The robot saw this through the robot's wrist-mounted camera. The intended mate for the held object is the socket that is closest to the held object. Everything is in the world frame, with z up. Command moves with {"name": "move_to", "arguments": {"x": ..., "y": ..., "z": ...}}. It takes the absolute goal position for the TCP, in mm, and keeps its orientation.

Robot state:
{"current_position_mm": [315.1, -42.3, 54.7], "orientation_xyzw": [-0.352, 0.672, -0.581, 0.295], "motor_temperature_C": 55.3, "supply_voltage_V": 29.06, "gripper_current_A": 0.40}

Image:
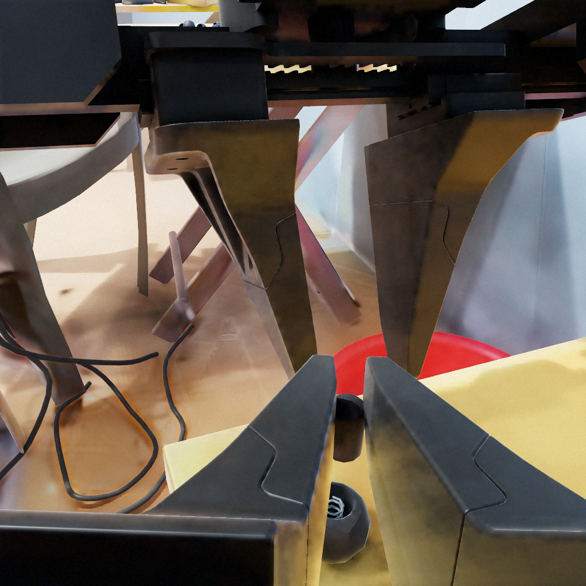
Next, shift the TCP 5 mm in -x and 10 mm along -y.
{"name": "move_to", "arguments": {"x": 310.1, "y": -52.3, "z": 54.7}}
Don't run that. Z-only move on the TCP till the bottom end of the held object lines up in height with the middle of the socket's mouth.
{"name": "move_to", "arguments": {"x": 315.1, "y": -42.3, "z": 35.1}}
